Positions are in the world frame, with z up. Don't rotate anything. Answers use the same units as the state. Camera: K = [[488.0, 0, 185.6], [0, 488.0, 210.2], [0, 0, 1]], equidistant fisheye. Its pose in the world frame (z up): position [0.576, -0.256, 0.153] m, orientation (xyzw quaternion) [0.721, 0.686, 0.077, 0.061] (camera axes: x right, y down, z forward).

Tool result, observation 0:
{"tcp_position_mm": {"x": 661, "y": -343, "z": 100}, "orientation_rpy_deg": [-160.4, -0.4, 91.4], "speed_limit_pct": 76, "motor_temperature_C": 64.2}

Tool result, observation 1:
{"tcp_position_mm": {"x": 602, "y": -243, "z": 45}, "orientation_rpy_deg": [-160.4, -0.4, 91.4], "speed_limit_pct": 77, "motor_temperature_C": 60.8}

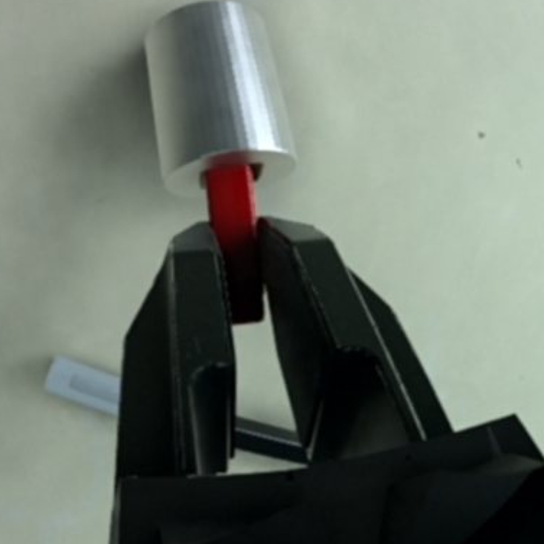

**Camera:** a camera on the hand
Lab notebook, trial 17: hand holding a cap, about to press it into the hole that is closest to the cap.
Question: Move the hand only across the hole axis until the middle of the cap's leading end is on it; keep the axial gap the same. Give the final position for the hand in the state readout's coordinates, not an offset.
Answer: {"x": 604, "y": -242, "z": 41}

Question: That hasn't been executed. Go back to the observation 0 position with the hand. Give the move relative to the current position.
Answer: {"x": 59, "y": -100, "z": 55}
